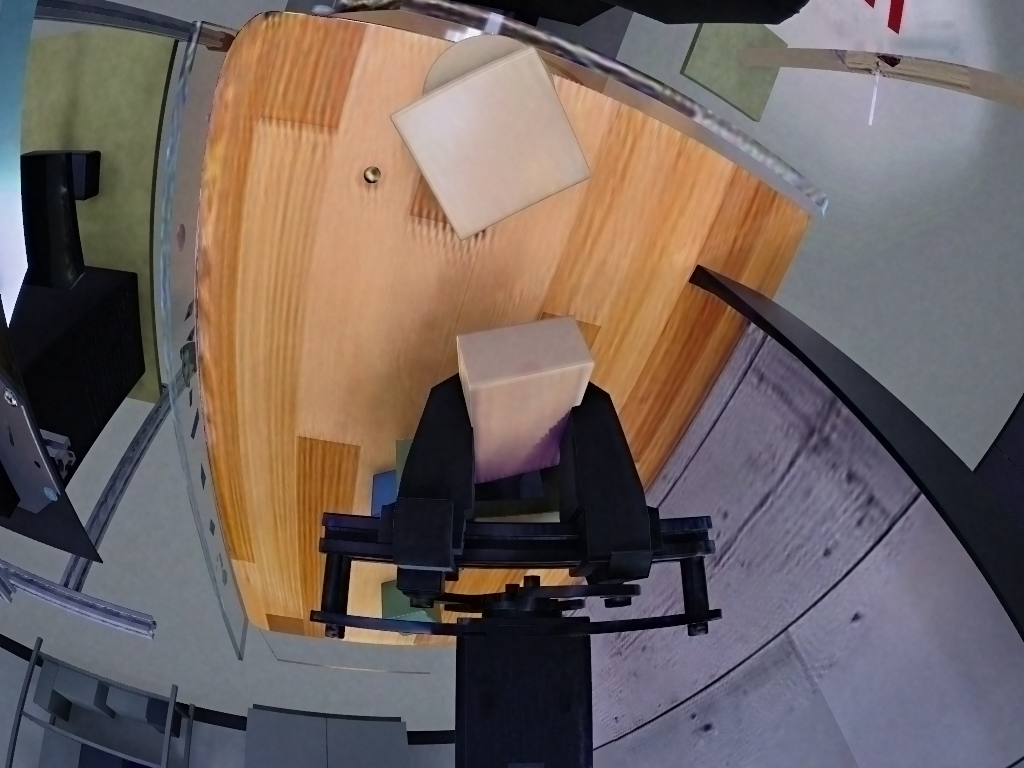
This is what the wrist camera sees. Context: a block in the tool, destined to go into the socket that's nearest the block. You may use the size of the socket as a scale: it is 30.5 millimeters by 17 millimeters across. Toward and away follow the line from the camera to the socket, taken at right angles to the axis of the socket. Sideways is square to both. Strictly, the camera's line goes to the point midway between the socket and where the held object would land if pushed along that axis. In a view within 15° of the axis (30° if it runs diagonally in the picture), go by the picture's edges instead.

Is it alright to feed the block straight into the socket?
No. Swing the block's tail end 8° right, pivoting on its leading end. Roll it 8° clockwise, as seen from its tail end. Move the block 1 mm left and 7 mm towards the camera. Then push it straight in.
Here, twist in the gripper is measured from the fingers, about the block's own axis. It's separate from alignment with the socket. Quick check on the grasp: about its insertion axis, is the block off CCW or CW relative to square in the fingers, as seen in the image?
CCW
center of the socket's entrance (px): (498, 476)
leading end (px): (511, 455)
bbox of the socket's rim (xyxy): [452, 451, 543, 502]
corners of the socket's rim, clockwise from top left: (452, 455), (536, 451), (543, 496), (456, 502)
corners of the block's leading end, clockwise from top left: (465, 444), (545, 426), (558, 465), (475, 485)
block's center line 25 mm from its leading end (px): (515, 420)
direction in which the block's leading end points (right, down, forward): [-0.05, 0.54, 0.84]
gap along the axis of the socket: 7 mm
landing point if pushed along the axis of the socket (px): (508, 462)
